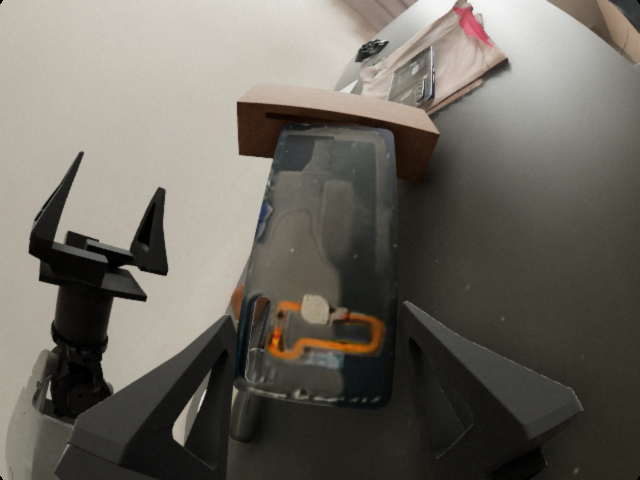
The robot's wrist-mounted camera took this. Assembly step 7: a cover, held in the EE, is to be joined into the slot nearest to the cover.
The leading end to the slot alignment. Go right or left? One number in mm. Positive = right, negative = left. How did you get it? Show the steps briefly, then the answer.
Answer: Leading end at (337, 125), slot at (320, 121)
Gap along the axis ≈ 3.8 mm
Pushed straight in, it lands at (337, 122)
Its miss has a component of 16.4 px right
Scale that way ≈ 1.53 px/mm
Offset = 16.4 / 1.53 = 10.7 mm
So: -10.7

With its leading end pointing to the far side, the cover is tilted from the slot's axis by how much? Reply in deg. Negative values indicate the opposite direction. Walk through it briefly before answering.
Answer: Leading end at (337, 125)
50 mm back along its center line: (332, 186)
If it were straight, that would be at (333, 163)
The difference has a component of 25.8 px to the far side
At about 1.62 px/mm, that's 25.8 / 1.62 = 15.9 mm
Its back end leans asin(15.9 / 50) = 19° that way, so its leading end points to the near side
So: -19

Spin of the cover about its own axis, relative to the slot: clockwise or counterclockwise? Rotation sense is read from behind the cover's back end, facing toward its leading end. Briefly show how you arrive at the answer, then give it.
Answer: Across its leading end, its midline runs from (287, 123) to (387, 128)
Matched to the slot, that would run from (286, 119) to (386, 133)
So it's rolled about 7° counterclockwise
So: Counterclockwise

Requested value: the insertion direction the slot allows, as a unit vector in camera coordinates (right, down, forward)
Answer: [0.09, -0.73, 0.68]

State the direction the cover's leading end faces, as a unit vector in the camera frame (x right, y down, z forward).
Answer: [0.09, -0.91, 0.41]

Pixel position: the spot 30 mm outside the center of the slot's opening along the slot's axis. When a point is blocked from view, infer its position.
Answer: (316, 140)

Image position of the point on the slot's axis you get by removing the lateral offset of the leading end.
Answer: (320, 123)
